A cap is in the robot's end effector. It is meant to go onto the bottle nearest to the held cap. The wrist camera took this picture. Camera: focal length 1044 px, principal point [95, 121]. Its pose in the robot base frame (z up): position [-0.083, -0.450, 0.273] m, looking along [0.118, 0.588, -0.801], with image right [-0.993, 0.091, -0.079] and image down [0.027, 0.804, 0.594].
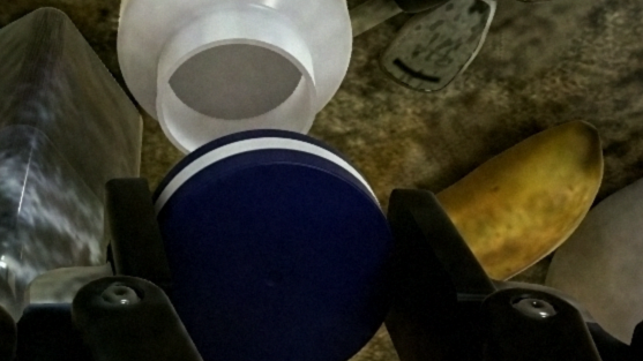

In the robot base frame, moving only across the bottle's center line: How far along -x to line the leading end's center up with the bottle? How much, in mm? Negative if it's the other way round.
-2.9
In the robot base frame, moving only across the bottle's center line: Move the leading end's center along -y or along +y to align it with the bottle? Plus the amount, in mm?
+y, 0.8 mm
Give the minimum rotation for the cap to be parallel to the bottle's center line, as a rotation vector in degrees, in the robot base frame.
[-18, 6, 0]
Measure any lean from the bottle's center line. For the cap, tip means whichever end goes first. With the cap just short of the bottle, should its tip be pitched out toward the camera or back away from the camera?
Out toward the camera
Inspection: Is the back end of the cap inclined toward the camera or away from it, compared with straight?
The back end is inclined 17° toward the camera.
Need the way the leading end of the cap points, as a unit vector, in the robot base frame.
[0.10, 0.30, -0.95]
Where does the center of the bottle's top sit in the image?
[235, 106]
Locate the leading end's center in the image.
[260, 241]
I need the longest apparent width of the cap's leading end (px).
243 px
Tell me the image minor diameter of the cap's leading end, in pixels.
217 px
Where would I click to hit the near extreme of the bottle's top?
[231, 37]
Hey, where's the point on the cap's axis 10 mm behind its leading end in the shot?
[269, 268]
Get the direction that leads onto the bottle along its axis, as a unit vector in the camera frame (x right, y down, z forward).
[0.08, -0.59, 0.80]
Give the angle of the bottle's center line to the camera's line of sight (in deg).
36 degrees
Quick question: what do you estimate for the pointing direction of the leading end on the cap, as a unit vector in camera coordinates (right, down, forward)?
[0.00, -0.32, 0.95]
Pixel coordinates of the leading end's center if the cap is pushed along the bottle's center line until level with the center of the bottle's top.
[250, 102]
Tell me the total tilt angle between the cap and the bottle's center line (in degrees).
19 degrees
